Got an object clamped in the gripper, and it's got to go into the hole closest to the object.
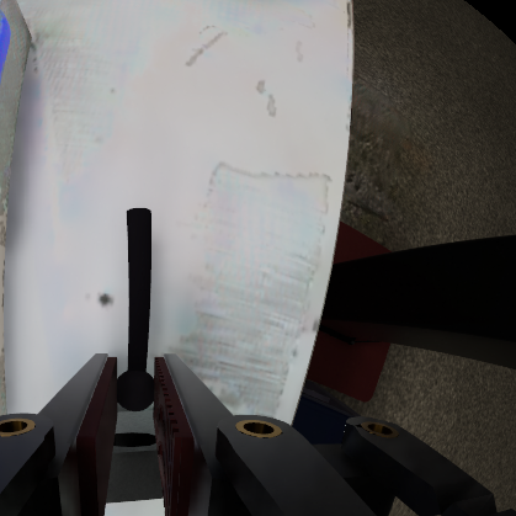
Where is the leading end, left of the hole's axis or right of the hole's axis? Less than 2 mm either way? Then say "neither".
neither
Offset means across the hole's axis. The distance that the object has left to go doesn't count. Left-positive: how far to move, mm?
1.5 mm
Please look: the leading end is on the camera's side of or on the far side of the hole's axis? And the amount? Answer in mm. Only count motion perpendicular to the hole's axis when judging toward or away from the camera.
1.6 mm to the far side
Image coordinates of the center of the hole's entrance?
x=131, y=439
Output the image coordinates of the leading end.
x=135, y=411
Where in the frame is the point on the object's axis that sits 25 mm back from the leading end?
x=135, y=337
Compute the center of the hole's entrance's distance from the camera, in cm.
12.6 cm
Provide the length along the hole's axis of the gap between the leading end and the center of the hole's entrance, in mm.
9.5
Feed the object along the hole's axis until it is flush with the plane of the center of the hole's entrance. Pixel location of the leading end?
x=136, y=437
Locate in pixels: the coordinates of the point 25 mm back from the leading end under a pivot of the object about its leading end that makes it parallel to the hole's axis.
x=134, y=337
